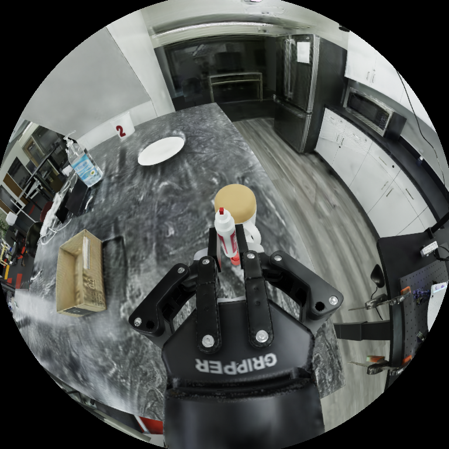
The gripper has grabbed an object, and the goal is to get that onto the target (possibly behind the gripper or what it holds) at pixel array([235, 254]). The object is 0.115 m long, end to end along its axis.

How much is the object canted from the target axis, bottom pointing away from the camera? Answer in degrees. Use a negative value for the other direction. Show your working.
If it were straight, the object would be seen about 22° from end-on
It's seen about 16° from end-on
Its back end leans 22 - 16 = 6° towards the camera, so its bottom points away from the camera
Answer: +6
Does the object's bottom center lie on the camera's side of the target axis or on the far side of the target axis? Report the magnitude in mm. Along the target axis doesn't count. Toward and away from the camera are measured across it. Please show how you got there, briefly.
Bottom at (230, 251), target at (235, 254)
Gap along the axis ≈ 22.1 mm
Pushed straight on, it lands at (231, 257)
Its miss has a component of 1.7 px towards the camera
Scale that way ≈ 0.62 px/mm
Offset = 1.7 / 0.62 = 2.7 mm
Answer: 2.7 mm to the camera's side
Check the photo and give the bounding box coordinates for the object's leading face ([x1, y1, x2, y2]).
[224, 245, 236, 257]
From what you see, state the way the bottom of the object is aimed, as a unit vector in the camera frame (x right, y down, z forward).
[0.09, 0.42, 0.90]
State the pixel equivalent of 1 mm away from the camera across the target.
0.6
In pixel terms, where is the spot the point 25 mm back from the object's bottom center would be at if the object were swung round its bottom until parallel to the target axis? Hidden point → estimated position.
(229, 244)
